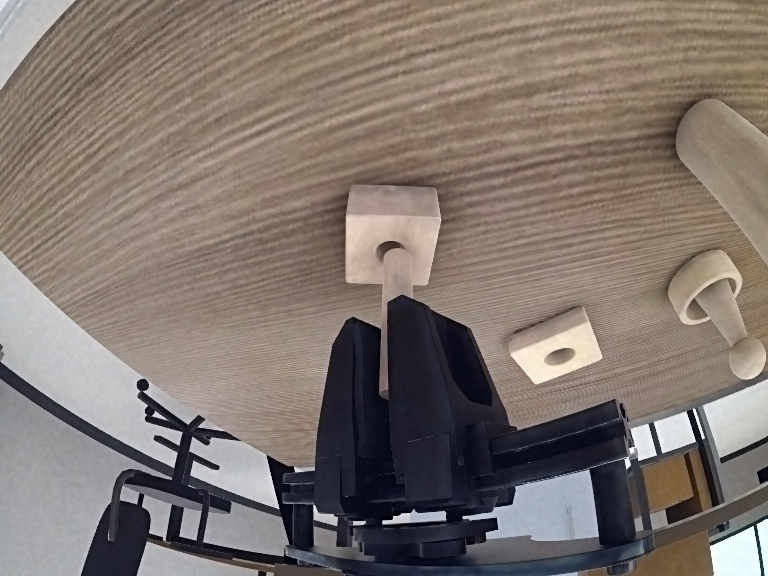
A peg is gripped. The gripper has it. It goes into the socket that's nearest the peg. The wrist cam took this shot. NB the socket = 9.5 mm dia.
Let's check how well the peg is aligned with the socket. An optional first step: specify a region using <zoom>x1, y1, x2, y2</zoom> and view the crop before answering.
<zoom>340, 210, 440, 310</zoom>
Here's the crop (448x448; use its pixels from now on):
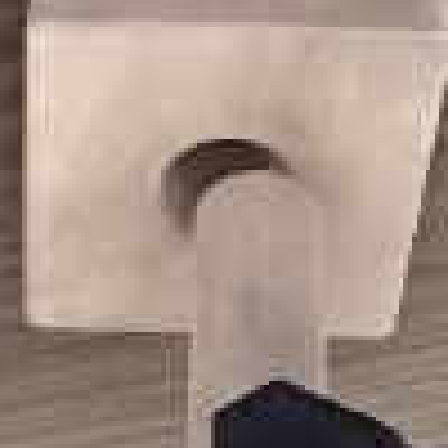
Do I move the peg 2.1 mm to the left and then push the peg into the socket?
No. Tilt the peg's tail end 4° toward the viewer, pivoting on its leading end. Then make that move, and guide it straight in.
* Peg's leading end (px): [258, 208]
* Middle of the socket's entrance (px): [228, 194]
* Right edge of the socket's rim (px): [297, 193]
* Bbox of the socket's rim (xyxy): [161, 143, 296, 242]
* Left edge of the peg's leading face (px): [195, 208]
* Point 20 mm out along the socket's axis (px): [228, 409]
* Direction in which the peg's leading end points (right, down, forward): [0.03, -0.79, 0.61]
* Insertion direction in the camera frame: [0.01, -0.75, 0.67]
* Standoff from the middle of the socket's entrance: 1.6 mm
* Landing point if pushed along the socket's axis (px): [258, 193]
